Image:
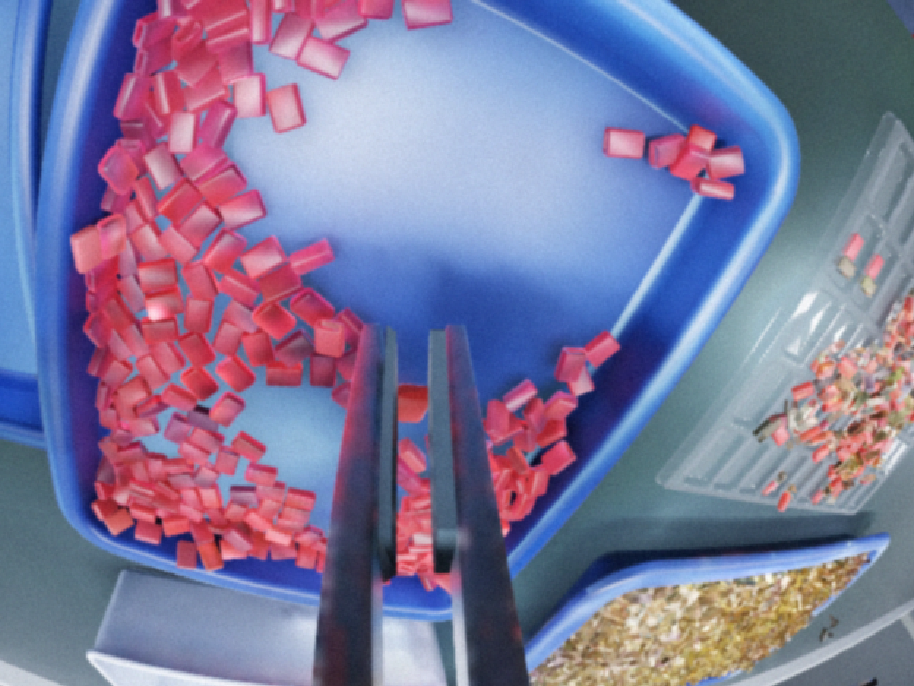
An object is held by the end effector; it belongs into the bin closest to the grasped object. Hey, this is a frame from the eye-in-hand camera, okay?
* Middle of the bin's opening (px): [348, 388]
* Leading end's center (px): [410, 394]
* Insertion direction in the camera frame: [-0.16, -0.53, 0.84]
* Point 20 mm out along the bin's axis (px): [344, 439]
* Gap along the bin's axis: 0.014 m
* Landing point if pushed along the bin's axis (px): [407, 361]
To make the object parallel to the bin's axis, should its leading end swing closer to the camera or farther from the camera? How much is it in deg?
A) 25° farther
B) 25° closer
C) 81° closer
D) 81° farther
A
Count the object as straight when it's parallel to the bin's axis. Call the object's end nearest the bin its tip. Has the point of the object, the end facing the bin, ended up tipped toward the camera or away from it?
Toward the camera
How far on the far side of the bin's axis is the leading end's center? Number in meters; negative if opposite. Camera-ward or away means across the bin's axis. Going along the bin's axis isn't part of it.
-0.009
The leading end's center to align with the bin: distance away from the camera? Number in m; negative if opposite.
0.009
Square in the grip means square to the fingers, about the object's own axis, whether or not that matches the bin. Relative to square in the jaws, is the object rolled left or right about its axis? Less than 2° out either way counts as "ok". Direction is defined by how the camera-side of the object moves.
Right
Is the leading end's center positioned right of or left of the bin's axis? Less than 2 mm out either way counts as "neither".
Right
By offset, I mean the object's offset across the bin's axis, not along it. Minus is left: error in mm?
15 mm
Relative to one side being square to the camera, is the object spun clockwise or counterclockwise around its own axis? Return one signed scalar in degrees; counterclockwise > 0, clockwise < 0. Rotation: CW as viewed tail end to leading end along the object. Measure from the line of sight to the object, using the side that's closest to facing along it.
-13
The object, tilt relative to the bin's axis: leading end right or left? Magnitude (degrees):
Right, 3°
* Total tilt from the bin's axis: 25°
